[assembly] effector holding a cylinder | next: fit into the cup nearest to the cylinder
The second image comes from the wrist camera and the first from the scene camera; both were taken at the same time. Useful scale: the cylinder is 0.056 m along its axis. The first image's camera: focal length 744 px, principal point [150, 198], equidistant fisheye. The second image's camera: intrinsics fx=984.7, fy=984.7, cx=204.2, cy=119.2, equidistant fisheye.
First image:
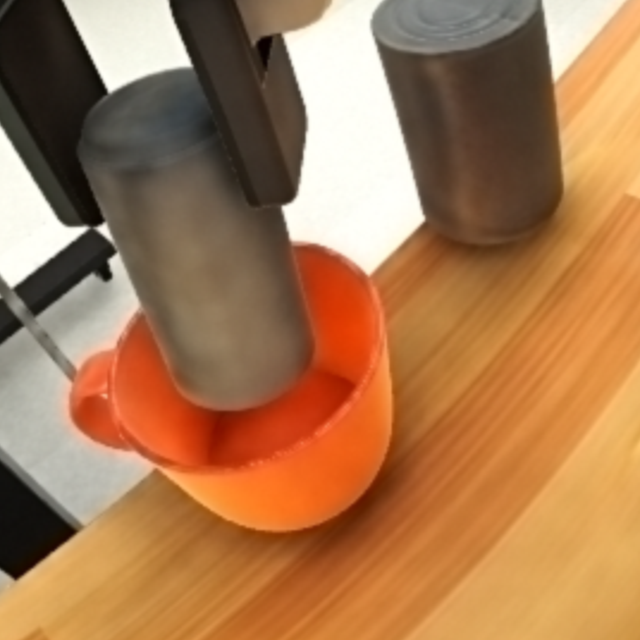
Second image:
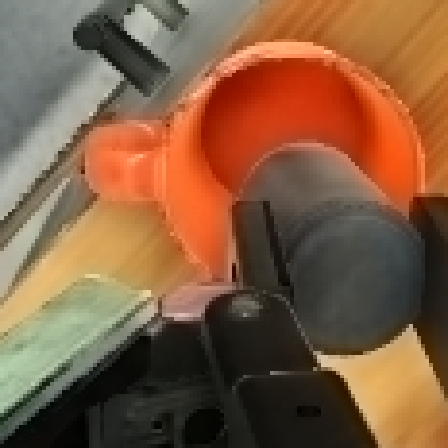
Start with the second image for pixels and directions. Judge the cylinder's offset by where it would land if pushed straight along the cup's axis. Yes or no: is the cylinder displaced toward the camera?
No

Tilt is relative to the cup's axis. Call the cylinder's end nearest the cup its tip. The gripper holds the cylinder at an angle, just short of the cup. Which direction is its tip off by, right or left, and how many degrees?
Left, 6 degrees

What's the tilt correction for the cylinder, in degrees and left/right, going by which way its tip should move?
6° right

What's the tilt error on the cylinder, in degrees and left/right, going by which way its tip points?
6° left

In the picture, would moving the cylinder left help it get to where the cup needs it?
Yes

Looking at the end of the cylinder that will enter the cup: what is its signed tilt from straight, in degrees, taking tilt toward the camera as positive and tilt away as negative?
-5°

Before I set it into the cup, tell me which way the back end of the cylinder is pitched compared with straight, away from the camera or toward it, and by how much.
Toward the camera by 5°

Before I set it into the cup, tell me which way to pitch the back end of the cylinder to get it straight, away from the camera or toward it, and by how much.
Away from the camera by 5°
